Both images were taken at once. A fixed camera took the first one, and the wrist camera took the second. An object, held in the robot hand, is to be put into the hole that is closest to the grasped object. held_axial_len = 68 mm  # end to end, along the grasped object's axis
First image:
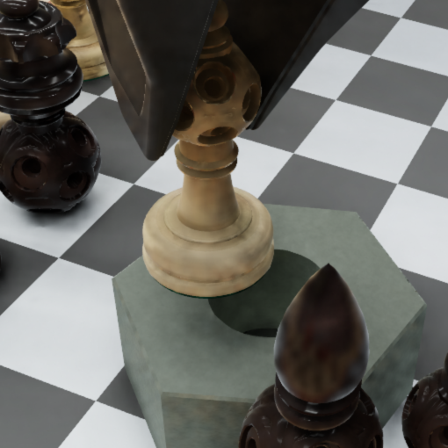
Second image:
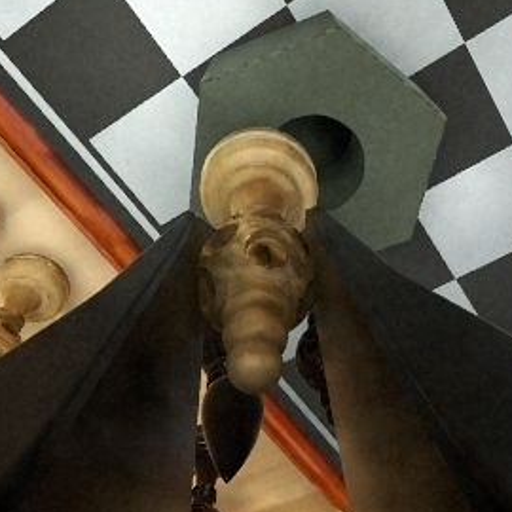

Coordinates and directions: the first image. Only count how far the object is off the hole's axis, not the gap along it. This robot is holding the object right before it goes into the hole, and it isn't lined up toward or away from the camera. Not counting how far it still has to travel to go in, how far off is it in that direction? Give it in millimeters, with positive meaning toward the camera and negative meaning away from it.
+4.1 mm
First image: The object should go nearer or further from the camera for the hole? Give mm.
Further, 4.1 mm.
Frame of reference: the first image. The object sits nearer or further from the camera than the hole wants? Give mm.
Nearer, 4.1 mm.
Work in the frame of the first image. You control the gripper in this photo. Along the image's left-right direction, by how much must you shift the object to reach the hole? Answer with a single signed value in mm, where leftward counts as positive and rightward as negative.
-13.7 mm
